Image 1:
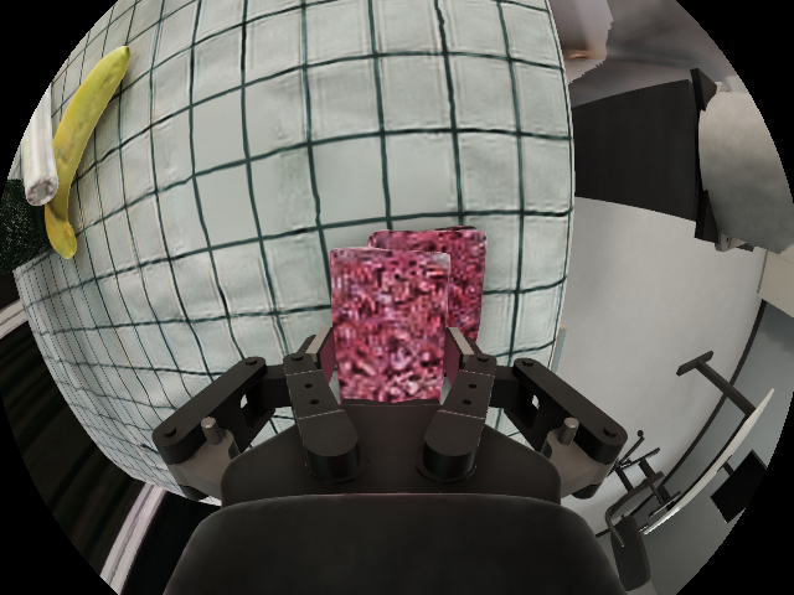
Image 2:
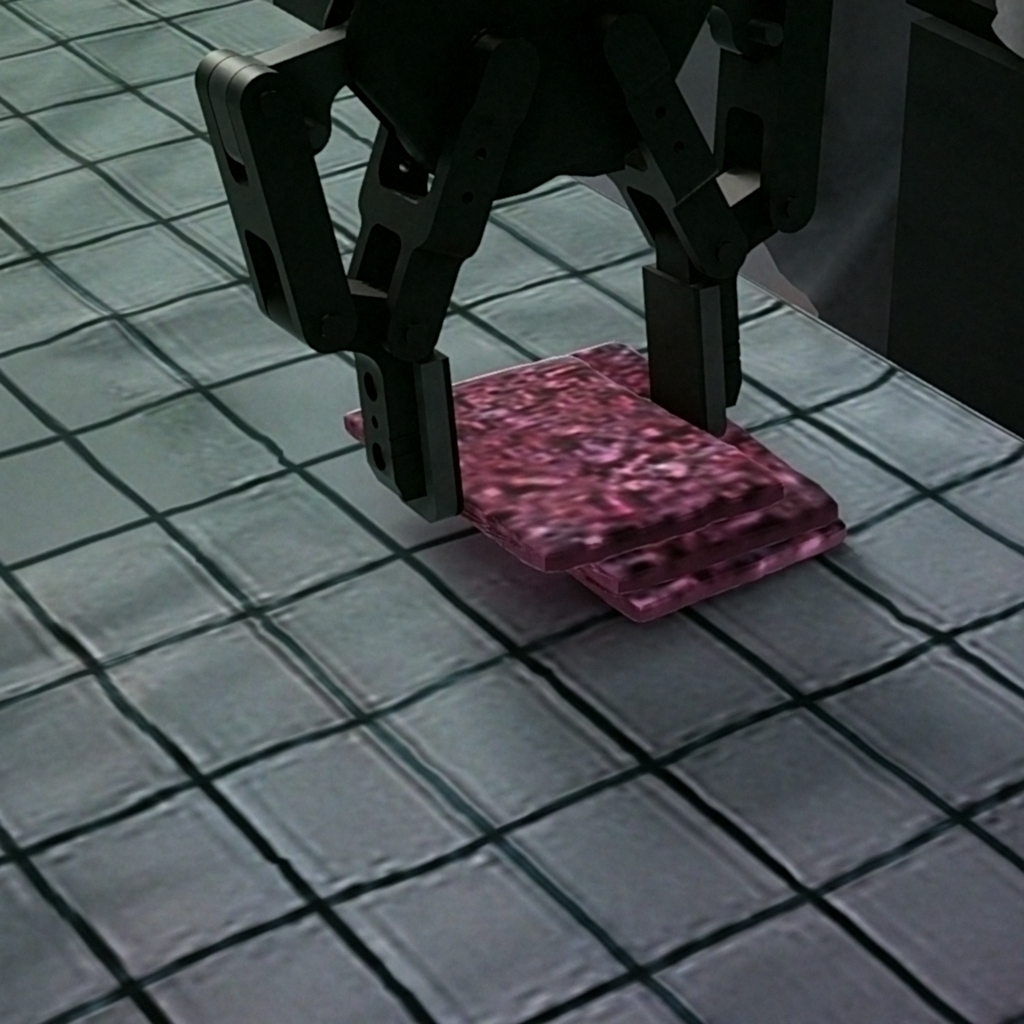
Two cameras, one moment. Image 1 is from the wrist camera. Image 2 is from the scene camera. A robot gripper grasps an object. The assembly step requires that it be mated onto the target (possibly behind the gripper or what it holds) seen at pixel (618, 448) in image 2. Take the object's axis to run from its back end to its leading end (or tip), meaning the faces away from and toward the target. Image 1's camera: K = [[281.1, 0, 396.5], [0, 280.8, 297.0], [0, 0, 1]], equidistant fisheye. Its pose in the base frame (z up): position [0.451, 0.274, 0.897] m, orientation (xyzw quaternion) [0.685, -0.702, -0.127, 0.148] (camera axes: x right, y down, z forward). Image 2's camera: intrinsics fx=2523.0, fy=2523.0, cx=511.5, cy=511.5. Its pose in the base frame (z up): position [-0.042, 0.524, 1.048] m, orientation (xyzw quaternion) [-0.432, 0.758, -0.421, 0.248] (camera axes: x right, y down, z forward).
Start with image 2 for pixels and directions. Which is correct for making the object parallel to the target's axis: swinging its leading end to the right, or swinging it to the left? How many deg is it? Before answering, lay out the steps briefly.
Leading end at (556, 465)
10 mm back along its center line: (553, 424)
If it were straight, that would be at (556, 426)
The difference has a component of 3.5 px to the left
At about 4.55 px/mm, that's 3.5 / 4.55 = 0.8 mm
Its back end leans asin(0.8 / 10) = 5° that way, so its leading end points to the right
=> 5° left

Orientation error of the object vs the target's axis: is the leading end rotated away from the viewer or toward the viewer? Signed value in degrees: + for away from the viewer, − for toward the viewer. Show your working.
Leading end at (556, 465)
10 mm back along its center line: (553, 424)
If it were straight, that would be at (556, 426)
The difference has a component of 2.6 px away from the viewer
At about 2.24 px/mm, that's 2.6 / 2.24 = 1.2 mm
Its back end leans asin(1.2 / 10) = 7° that way, so its leading end points toward the viewer
=> -7

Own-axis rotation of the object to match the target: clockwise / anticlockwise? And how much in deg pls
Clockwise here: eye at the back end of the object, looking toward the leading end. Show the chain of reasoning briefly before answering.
Across its leading end, its midline runs from (434, 502) to (673, 431)
Matched to the target, that would run from (435, 503) to (671, 429)
So it's rolled about 2° clockwise
=> 2° anticlockwise

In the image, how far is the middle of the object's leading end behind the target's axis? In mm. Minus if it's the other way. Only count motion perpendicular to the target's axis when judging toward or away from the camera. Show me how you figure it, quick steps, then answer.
Image 2: leading end at (556, 465), target at (618, 448)
Image 1: leading end at (389, 338), target at (429, 314)
Let g be the gap along the axis, d the offset away from image 2's camera, and s the offset to the right in image 2
s ≈ -13.9 mm
In image 2 it looks -4.0 mm out along the axis: 0.87 g + 0.5 d + 0.01 s = -4.0
In image 1 it looks 6.0 mm out along the axis: 0.46 g - 0.58 d + 0.68 s = 6.0
Solving: g = 7.5 mm, d = -20.7 mm
=> -20.7

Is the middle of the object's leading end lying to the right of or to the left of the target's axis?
Left

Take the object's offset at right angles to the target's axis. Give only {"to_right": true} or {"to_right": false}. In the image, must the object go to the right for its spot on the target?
{"to_right": true}
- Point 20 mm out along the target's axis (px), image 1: (435, 331)
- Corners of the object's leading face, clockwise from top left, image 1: (330, 247), (449, 247), (438, 409), (341, 410)
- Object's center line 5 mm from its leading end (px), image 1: (389, 342)
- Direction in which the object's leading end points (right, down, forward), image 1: [-0.03, -0.25, 0.97]
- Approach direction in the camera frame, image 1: [-0.03, -0.38, 0.92]
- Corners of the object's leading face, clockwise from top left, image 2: (338, 432), (566, 368), (798, 502), (545, 583)
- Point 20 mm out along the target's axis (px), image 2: (619, 371)
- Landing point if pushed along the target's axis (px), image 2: (556, 495)
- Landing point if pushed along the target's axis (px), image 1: (389, 331)
